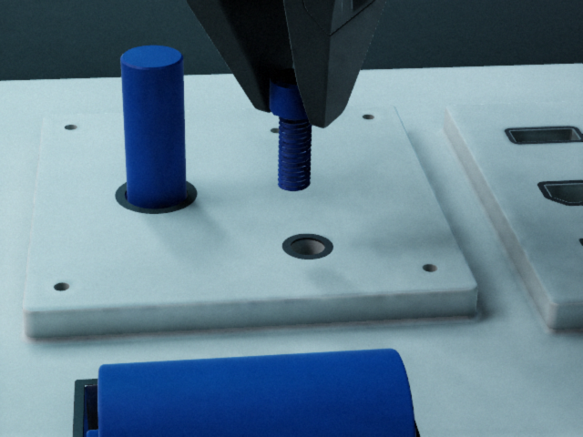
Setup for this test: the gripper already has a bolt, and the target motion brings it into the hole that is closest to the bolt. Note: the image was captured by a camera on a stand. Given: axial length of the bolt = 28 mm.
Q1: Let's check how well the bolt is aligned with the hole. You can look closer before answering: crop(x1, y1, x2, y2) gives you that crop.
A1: crop(170, 50, 460, 340)
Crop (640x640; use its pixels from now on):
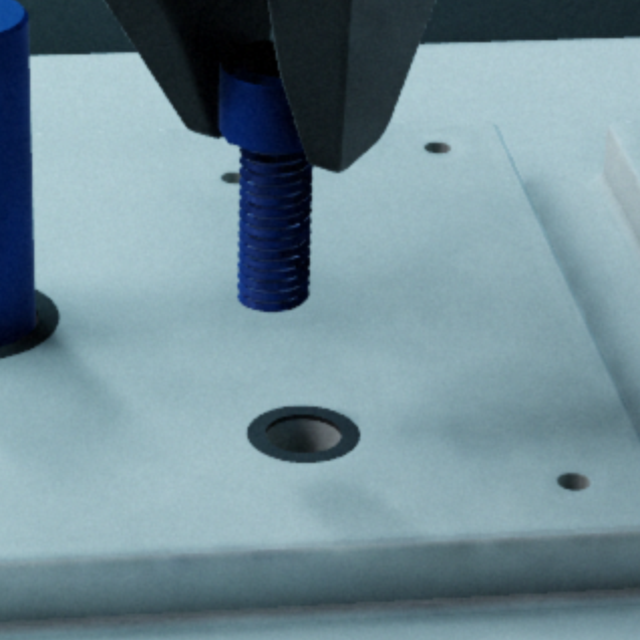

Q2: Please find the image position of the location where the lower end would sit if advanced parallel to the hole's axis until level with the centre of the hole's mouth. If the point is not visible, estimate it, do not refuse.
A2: (270, 435)

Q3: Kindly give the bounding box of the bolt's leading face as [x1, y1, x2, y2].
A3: [237, 279, 309, 312]

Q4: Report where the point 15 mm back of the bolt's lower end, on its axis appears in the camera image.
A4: (275, 175)

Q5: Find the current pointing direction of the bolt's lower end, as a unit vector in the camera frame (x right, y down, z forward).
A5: [-0.02, 0.87, 0.49]

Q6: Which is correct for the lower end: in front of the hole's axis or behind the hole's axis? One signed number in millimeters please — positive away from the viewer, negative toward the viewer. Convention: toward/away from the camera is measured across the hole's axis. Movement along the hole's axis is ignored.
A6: -1

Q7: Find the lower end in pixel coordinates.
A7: (273, 295)

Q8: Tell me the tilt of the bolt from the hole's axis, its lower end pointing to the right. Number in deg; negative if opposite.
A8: 0

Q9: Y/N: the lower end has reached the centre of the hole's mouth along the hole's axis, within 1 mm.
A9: No

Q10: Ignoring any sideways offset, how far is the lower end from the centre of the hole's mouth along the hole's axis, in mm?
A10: 18 mm

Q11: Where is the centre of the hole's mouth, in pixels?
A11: (303, 433)

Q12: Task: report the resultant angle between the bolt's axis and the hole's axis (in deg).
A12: 0 deg
